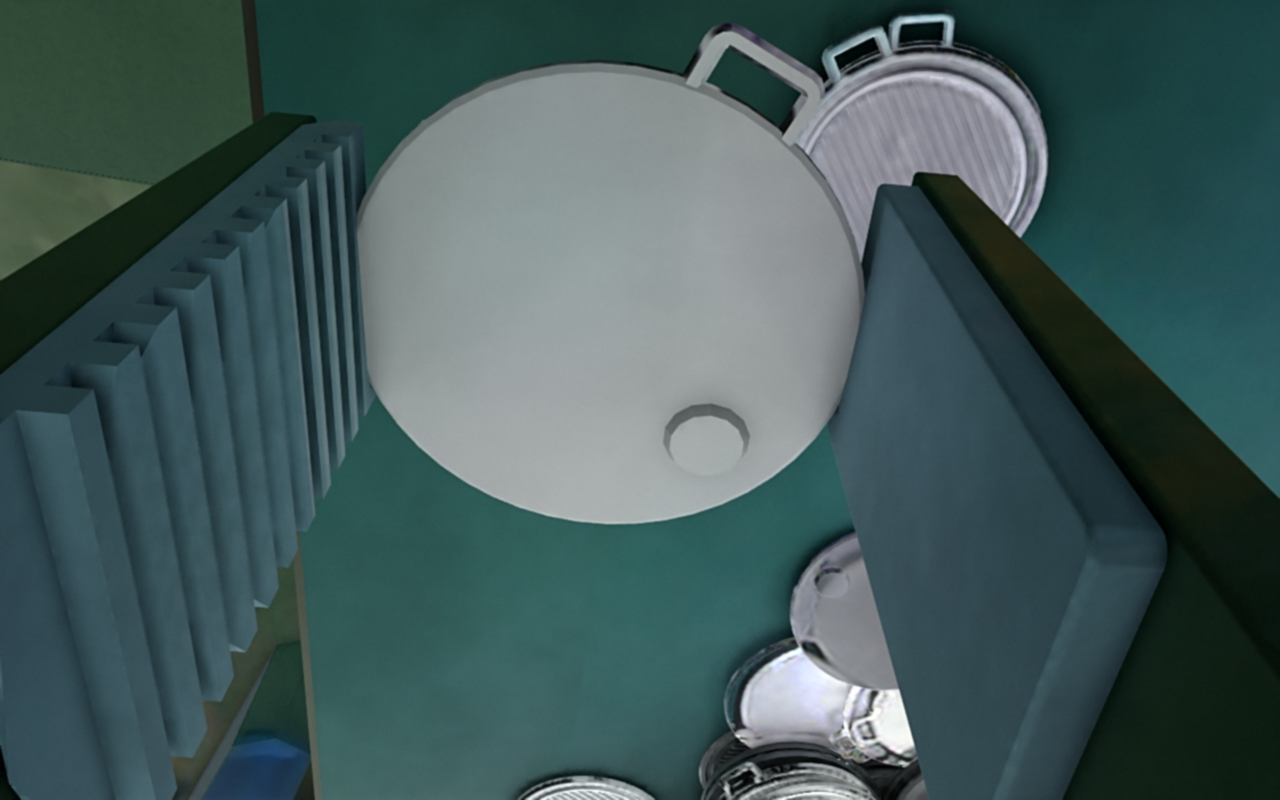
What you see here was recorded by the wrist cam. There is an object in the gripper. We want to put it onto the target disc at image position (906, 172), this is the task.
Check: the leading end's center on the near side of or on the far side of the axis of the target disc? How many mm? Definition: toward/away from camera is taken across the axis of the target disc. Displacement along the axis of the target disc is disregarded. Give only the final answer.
Near side, 30.8 mm
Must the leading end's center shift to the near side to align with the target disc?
No
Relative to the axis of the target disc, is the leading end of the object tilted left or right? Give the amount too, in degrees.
Right, 1°
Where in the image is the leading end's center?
(617,297)
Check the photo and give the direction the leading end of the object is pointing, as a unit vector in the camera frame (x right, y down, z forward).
[0.05, -0.55, 0.83]
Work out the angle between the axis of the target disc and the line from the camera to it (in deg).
24°
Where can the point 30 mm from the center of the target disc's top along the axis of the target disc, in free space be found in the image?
(948,256)
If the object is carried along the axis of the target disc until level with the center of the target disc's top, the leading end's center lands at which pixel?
(647,43)
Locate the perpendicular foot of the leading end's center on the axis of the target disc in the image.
(1065,491)
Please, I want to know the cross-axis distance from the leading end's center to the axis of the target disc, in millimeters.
44.9 mm
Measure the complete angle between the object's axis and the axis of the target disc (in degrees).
1°
